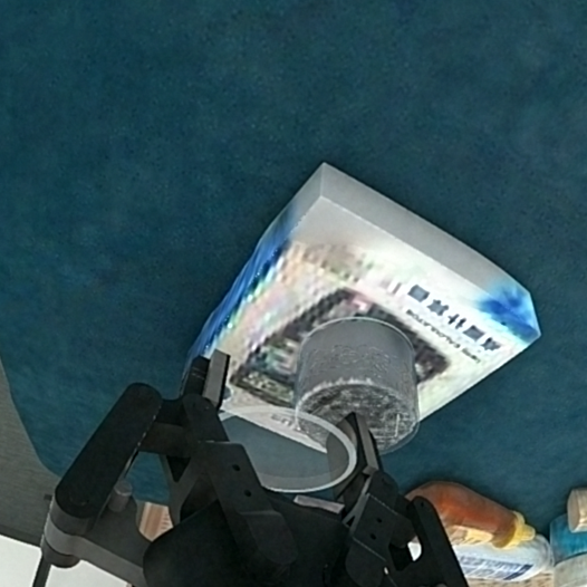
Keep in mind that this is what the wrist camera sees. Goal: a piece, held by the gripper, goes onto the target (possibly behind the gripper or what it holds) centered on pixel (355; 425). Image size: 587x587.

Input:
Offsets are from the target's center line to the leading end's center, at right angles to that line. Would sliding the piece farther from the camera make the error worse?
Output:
No

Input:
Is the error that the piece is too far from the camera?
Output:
No

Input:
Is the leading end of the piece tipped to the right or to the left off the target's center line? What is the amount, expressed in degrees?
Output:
Right, 2°

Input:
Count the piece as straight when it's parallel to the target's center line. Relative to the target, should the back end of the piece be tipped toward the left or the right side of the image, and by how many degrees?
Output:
Toward the right side, 2 degrees

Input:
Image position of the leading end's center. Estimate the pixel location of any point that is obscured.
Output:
(280, 440)

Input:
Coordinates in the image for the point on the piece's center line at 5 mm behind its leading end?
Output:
(278, 451)

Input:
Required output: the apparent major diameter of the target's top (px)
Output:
129 px

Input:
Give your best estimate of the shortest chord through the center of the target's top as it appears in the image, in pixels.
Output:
75 px

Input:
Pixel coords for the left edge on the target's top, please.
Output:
(289, 420)

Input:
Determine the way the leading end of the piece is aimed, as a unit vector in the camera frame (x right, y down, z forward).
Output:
[0.14, -0.76, 0.63]

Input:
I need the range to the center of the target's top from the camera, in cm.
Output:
22.1 cm

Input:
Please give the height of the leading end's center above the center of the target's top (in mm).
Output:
23.5 mm

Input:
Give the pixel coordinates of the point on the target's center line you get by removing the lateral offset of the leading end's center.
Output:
(353, 470)

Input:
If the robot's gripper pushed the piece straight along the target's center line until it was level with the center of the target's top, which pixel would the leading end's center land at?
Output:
(286, 392)
